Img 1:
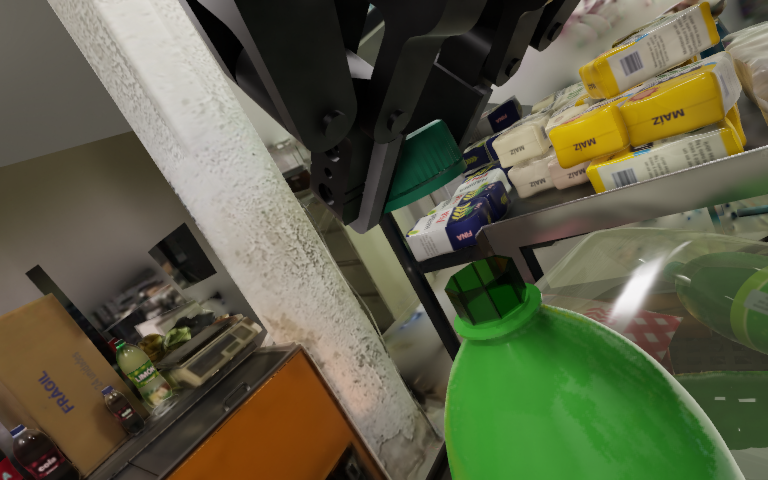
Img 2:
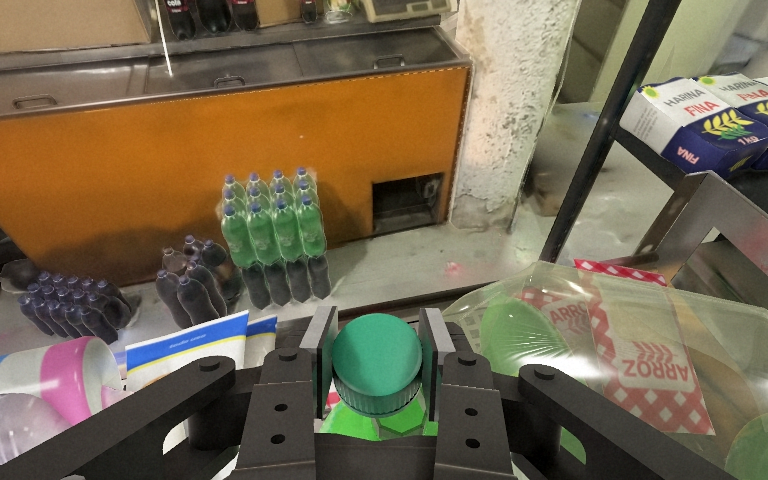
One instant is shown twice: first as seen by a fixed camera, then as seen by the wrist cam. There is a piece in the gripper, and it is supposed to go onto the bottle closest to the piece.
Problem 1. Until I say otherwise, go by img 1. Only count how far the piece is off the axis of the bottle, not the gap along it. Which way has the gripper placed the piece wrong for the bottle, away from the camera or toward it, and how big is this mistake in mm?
Toward the camera, 9.7 mm.
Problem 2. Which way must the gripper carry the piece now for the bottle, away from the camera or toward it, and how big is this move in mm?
Away from the camera, 9.7 mm.
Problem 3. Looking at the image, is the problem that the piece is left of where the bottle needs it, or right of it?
It's left of it.
